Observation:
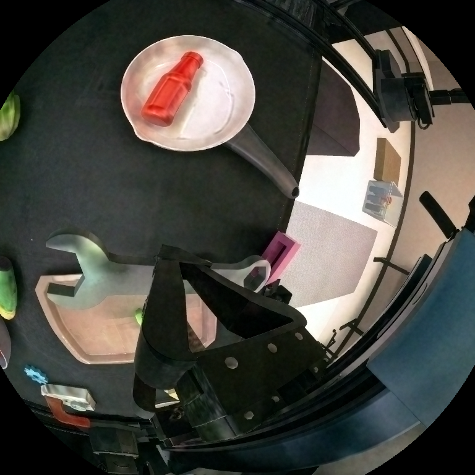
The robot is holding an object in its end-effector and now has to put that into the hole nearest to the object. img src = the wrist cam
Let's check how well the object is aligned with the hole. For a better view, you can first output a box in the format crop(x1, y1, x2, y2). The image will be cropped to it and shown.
crop(80, 150, 340, 410)
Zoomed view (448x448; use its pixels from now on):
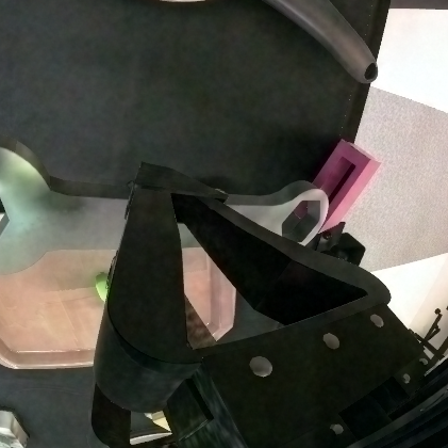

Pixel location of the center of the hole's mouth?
[330, 187]

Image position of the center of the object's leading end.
[318, 216]

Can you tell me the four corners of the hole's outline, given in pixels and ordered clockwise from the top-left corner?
[342, 155], [356, 166], [319, 218], [306, 208]

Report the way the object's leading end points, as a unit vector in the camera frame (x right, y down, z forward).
[0.71, 0.13, 0.69]

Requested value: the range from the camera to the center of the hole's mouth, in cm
18.4 cm

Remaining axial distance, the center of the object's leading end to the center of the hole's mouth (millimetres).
15 mm

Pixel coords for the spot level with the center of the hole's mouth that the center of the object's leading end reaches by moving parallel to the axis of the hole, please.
[326, 213]

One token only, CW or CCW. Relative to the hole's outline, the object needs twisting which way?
CW

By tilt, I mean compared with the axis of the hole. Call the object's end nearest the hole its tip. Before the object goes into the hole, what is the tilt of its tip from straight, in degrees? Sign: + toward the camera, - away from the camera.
+16.3°

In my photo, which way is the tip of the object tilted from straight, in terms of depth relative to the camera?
Toward the camera

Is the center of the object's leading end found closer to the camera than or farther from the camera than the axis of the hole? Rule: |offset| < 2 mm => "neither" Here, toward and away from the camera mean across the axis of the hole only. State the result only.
Farther

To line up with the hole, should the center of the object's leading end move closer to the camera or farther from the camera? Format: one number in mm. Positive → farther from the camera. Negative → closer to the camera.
-6

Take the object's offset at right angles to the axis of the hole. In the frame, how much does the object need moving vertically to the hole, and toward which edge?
14 mm, toward the top edge

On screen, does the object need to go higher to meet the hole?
Yes

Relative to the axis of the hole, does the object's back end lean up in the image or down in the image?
Up

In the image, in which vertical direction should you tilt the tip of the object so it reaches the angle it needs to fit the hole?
Up

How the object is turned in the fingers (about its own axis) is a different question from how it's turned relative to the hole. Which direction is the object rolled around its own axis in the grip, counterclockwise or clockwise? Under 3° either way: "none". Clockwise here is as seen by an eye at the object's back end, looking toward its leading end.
Counterclockwise
